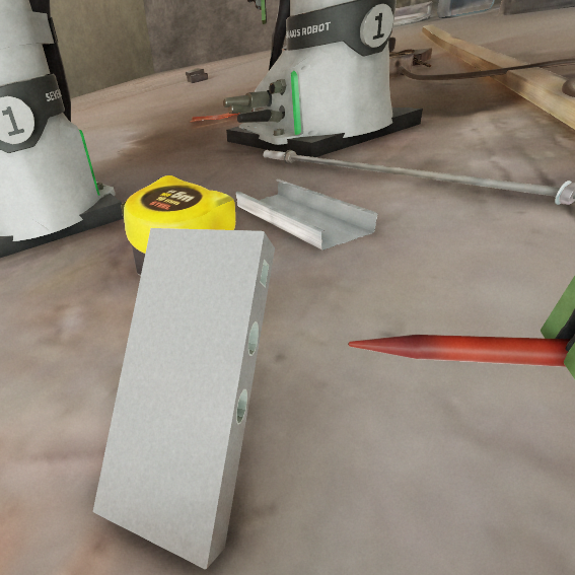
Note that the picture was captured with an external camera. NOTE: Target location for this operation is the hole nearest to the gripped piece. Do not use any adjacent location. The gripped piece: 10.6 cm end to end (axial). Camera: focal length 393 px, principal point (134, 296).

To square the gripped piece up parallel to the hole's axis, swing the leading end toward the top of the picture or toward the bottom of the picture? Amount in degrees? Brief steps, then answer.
Leading end at (347, 343)
30 mm back along its center line: (472, 349)
If it were straight, that would be at (474, 364)
The difference has a component of 14.7 px toward the top of the picture
At about 3.7 px/mm, that's 14.7 / 3.7 = 4.0 mm
Its back end leans asin(4.0 / 30) = 8° that way, so its leading end points toward the bottom of the picture
Answer: Up, 8 deg
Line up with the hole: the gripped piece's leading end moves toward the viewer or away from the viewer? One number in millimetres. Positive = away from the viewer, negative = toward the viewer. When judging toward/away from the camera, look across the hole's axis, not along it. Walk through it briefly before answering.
Leading end at (347, 343), hole at (253, 338)
Gap along the axis ≈ 29.1 mm
Pushed straight in, it lands at (252, 328)
Its miss has a component of 2.1 px toward the viewer
Scale that way ≈ 0.74 px/mm
Offset = 2.1 / 0.74 = 2.8 mm
Answer: 2.8
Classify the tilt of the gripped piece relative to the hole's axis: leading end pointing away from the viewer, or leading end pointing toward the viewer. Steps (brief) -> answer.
If it were straight, the gripped piece would be seen about 87° from end-on
It's seen about 92° from end-on
Its back end leans 92 - 87 = 5° away from the viewer, so its leading end points toward the viewer
Answer: Toward
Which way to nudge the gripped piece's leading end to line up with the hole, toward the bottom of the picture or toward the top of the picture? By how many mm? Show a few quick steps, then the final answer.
Leading end at (347, 343), hole at (253, 338)
Gap along the axis ≈ 29.1 mm
Pushed straight in, it lands at (252, 328)
Its miss has a component of 9.7 px toward the top of the picture
Scale that way ≈ 2.87 px/mm
Offset = 9.7 / 2.87 = 3.4 mm
Answer: Down, 3.4 mm
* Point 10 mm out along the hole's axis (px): (283, 343)
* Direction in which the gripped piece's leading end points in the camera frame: [-0.90, 0.01, 0.44]
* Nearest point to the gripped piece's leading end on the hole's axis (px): (346, 354)
